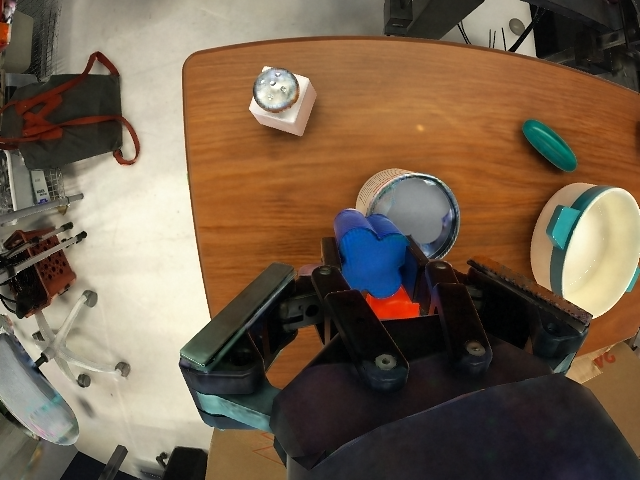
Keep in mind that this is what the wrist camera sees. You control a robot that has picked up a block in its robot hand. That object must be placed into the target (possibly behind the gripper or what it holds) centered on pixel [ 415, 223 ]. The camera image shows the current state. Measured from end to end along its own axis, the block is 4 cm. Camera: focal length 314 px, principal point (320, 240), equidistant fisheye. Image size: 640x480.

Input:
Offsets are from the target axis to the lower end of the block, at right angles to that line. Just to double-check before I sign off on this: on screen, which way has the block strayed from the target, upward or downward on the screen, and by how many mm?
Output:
Downward, 10 mm

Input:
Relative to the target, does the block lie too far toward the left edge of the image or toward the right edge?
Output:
It lies too far toward the left edge.

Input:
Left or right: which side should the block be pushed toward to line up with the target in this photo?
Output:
right

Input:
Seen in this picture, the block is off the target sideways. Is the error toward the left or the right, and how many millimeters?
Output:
Toward the left, 36 mm

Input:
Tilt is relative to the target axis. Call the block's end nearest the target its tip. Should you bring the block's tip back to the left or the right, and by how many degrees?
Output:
The right, 2°

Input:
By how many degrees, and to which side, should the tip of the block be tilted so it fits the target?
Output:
2° to the right

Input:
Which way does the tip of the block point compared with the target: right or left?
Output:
Left

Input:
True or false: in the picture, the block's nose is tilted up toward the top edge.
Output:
True

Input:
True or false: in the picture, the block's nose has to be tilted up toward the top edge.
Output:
False

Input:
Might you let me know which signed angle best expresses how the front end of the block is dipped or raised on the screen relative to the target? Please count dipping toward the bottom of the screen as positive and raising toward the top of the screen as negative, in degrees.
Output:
-3°
